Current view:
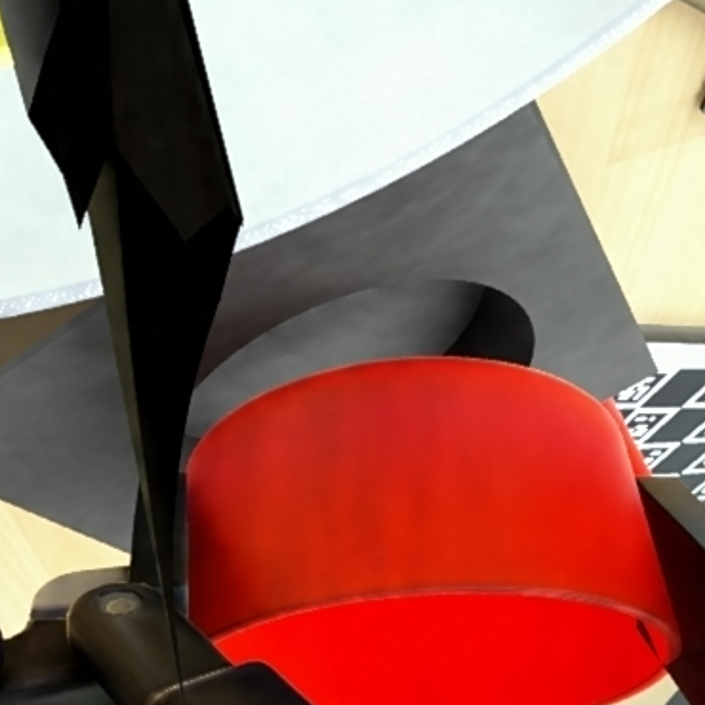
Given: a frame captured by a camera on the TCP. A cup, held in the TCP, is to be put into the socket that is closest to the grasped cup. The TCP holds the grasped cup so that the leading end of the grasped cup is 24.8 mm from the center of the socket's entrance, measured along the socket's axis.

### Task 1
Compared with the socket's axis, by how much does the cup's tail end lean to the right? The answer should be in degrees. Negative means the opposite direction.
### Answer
-16
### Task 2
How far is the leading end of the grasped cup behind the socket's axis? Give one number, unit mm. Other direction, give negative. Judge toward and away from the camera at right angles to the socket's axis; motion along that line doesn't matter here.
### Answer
-21.7
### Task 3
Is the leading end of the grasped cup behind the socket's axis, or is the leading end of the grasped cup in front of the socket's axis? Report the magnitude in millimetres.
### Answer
21.7 mm in front
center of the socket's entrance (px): (351, 415)
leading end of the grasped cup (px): (396, 467)
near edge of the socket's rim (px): (301, 312)
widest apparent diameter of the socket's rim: 395 px
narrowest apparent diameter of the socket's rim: 197 px
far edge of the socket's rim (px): (387, 491)
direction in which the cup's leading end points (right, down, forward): [-0.01, -0.85, 0.53]
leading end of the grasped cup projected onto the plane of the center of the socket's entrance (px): (343, 353)
